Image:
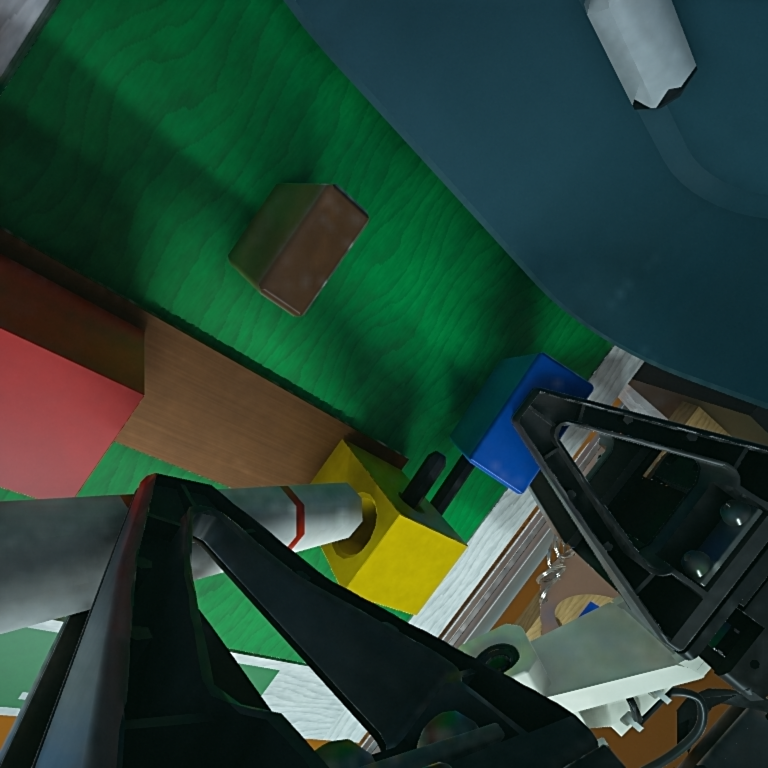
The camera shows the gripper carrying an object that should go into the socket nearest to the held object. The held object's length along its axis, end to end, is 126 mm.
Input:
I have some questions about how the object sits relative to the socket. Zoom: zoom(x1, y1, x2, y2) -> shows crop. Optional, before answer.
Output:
zoom(210, 340, 430, 560)
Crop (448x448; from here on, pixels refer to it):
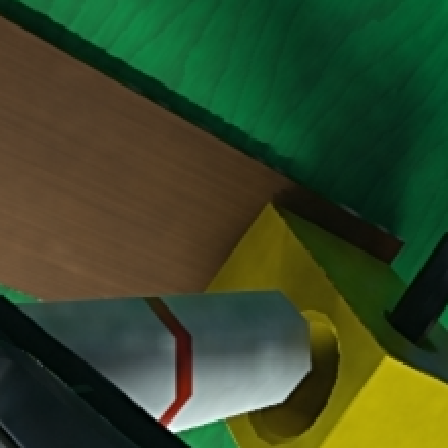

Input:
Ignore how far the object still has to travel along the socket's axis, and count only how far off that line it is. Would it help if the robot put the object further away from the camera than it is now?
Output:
No

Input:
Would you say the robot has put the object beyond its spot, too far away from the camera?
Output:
Yes

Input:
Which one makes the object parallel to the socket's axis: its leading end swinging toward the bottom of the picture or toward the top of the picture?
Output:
down

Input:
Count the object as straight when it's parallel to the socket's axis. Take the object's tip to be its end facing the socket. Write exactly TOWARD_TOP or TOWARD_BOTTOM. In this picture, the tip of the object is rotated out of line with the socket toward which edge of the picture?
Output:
TOWARD_TOP

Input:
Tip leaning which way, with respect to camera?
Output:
Away from the camera.

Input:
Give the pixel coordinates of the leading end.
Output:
(267, 344)

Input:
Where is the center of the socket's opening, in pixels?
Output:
(292, 375)

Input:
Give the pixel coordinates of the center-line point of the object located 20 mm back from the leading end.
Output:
(203, 354)

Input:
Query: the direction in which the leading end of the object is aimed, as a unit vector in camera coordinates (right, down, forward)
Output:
[0.40, 0.16, 0.90]

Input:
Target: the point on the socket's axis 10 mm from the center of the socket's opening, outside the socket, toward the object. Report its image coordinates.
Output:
(248, 357)

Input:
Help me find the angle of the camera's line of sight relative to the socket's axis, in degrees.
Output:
53

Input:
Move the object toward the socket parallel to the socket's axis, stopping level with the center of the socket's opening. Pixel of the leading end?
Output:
(296, 357)
